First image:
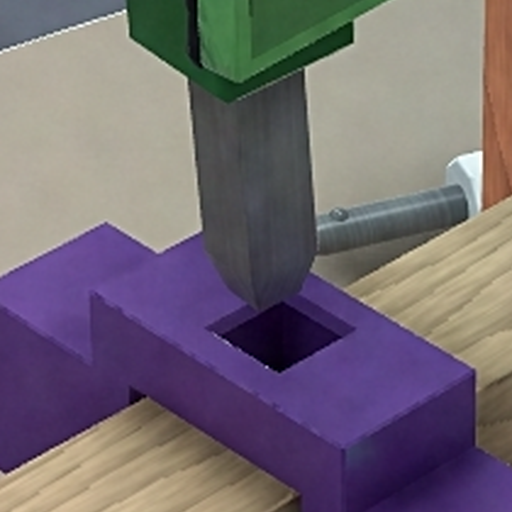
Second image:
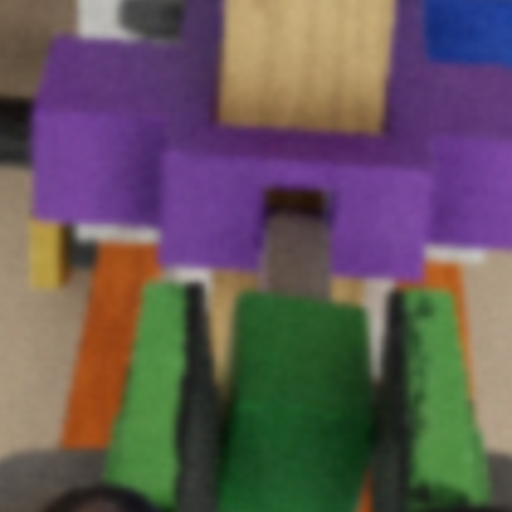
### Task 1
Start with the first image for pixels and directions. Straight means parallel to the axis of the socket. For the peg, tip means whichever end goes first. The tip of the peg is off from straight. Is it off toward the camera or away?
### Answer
away
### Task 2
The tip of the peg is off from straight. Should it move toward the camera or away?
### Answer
toward
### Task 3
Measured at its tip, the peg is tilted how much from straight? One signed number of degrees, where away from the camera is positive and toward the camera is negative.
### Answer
+2°
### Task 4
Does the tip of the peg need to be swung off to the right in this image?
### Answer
No.
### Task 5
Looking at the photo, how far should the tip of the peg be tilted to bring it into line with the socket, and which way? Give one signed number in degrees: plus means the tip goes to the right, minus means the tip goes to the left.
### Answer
-3°
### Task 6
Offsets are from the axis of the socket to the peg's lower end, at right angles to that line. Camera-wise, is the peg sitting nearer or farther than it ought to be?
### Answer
nearer
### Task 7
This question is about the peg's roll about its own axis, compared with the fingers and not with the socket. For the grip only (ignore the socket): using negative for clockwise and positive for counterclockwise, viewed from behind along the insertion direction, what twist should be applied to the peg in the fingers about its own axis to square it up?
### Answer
7°
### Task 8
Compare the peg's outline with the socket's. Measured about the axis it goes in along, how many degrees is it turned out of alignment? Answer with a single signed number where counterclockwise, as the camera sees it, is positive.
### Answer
-6 degrees
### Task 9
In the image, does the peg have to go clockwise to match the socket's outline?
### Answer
No.
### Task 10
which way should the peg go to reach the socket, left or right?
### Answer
right
